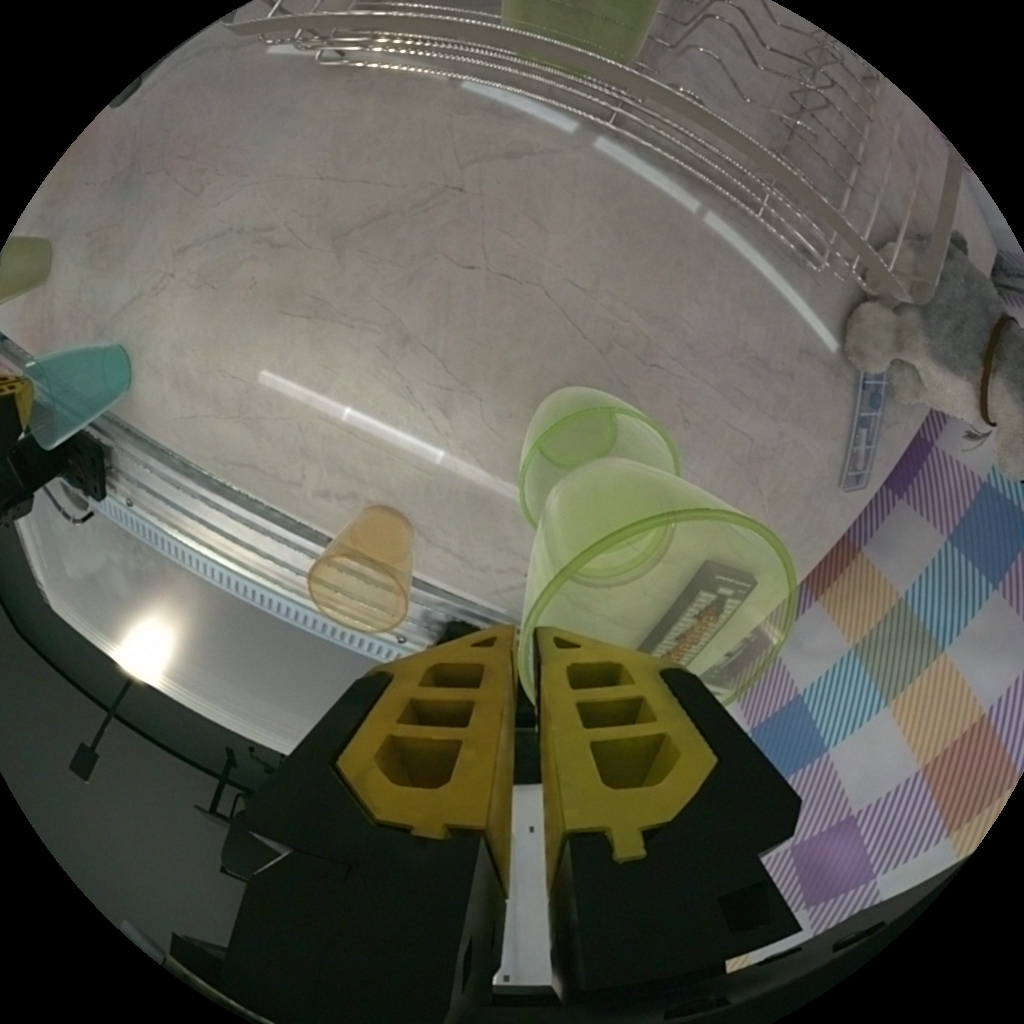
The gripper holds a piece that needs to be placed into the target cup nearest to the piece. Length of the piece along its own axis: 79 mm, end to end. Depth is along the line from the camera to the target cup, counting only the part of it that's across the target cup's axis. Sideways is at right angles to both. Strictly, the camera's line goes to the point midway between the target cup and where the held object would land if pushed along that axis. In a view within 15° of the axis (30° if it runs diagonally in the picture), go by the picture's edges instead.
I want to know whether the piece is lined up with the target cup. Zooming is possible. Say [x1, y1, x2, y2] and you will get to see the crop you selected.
[420, 320, 890, 790]
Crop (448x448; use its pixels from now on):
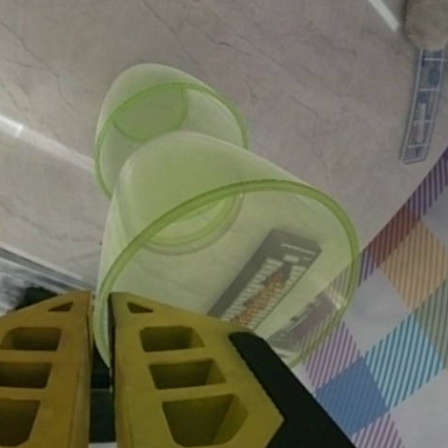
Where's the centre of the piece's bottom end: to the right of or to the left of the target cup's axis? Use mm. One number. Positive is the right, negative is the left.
-3.9
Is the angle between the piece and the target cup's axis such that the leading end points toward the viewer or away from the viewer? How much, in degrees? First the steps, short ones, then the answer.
If it were straight, the piece would be seen about 35° from end-on
It's seen about 27° from end-on
Its tail end leans 35 - 27 = 8° toward the viewer, so its leading end points away from the viewer
=> 8 deg away
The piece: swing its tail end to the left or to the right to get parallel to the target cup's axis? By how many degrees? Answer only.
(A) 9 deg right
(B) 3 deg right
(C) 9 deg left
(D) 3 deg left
D
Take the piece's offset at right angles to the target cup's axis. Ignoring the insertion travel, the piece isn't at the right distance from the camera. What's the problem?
It's too close to the camera.
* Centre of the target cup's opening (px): (174, 160)
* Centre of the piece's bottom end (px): (177, 190)
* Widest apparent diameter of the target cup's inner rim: 147 px
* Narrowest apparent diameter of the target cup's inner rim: 128 px
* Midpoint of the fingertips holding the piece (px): (101, 306)
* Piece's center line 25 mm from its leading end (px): (191, 217)
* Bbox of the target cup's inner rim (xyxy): [99, 88, 243, 220]
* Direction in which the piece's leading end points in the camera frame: [0.01, -0.39, 0.92]
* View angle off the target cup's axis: 31 deg
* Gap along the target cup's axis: 36.7 mm
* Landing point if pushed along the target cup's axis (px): (162, 151)
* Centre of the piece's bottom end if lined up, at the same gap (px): (191, 200)
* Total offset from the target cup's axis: 8.7 mm
